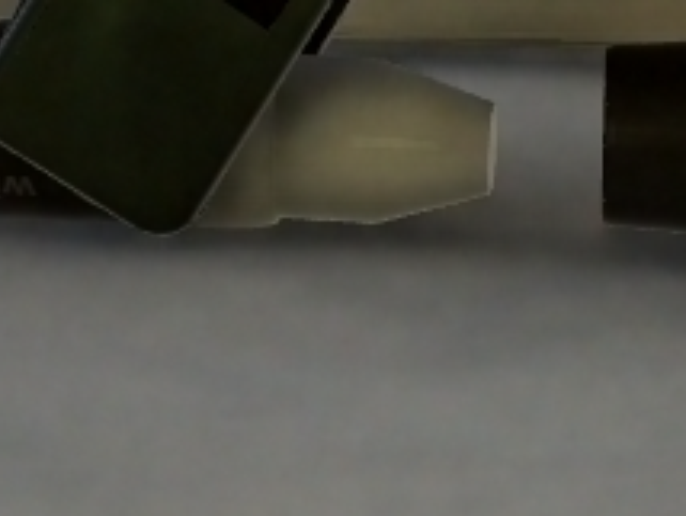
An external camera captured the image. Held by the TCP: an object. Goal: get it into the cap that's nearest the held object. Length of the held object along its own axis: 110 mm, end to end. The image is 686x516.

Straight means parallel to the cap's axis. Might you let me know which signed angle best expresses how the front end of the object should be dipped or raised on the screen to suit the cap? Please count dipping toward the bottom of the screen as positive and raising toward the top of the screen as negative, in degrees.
-2°
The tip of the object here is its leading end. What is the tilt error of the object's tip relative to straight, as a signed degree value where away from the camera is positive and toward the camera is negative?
-4°
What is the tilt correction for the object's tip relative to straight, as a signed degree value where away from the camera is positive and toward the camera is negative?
+4°
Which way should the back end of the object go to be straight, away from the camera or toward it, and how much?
Toward the camera, 4 degrees.
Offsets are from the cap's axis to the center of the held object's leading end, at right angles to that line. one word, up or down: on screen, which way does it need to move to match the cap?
up
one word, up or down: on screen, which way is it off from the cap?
down
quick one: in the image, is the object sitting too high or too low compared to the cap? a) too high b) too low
b
